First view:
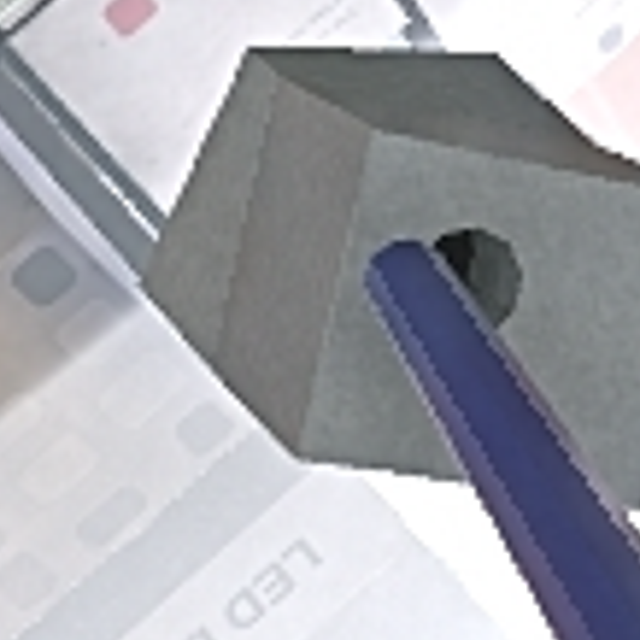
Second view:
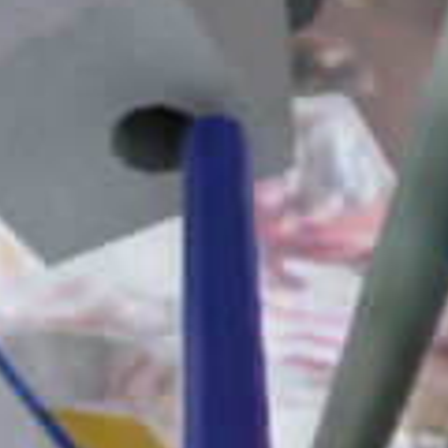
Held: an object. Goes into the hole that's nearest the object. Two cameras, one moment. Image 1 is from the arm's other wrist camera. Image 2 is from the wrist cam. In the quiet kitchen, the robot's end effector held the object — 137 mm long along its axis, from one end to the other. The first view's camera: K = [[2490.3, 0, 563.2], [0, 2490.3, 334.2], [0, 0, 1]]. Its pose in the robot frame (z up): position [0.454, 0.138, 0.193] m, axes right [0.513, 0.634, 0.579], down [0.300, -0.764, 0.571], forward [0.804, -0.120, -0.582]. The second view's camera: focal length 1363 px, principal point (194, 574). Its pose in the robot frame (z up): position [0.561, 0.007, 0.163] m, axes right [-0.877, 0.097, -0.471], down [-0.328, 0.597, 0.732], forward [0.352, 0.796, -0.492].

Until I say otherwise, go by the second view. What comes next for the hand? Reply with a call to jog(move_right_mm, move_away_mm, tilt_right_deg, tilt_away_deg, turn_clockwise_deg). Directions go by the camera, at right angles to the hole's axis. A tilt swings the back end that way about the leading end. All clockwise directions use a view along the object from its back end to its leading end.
jog(-7.0, 3.7, 0, 9, 0)
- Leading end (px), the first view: (405, 278)
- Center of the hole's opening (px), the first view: (467, 284)
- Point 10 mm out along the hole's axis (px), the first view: (502, 308)
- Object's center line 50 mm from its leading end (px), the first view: (544, 499)
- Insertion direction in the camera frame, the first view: [-0.36, -0.24, 0.90]
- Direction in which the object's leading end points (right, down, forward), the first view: [-0.26, -0.35, 0.90]
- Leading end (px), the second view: (215, 143)
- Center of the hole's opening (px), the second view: (157, 140)
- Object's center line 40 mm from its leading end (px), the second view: (223, 390)
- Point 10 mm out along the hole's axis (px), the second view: (157, 202)
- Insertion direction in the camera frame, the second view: [-0.02, -0.88, 0.47]
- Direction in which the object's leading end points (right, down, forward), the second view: [-0.01, -0.80, 0.60]
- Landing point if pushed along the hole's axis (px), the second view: (214, 116)
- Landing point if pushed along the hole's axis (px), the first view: (391, 268)
